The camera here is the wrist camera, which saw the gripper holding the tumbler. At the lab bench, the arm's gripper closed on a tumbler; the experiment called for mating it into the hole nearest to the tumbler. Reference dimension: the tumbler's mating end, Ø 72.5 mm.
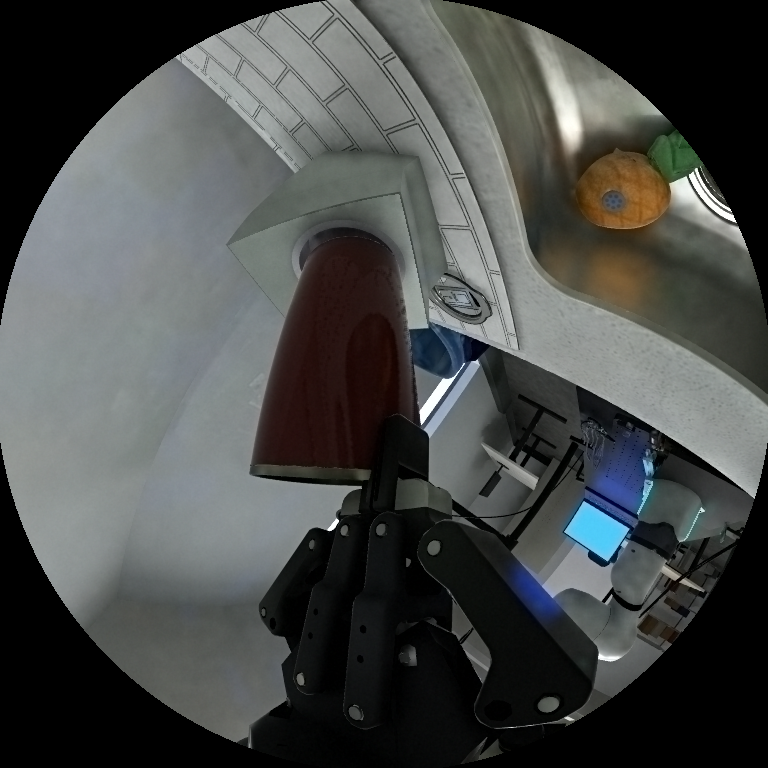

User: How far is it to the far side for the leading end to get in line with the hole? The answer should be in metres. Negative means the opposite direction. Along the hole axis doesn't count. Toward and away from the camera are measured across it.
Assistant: -0.0002

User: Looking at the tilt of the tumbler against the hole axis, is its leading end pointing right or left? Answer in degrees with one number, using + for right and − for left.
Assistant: -5

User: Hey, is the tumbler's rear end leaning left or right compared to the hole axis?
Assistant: Right

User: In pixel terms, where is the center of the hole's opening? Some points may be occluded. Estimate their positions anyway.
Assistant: [347, 268]

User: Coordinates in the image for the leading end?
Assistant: [351, 272]

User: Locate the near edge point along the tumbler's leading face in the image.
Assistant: [362, 236]

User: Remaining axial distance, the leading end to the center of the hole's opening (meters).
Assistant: 0.0030 m

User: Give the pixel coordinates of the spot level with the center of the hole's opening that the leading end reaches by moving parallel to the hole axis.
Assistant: [352, 270]

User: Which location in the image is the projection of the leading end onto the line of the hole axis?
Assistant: [346, 271]

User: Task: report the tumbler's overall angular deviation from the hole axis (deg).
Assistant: 5
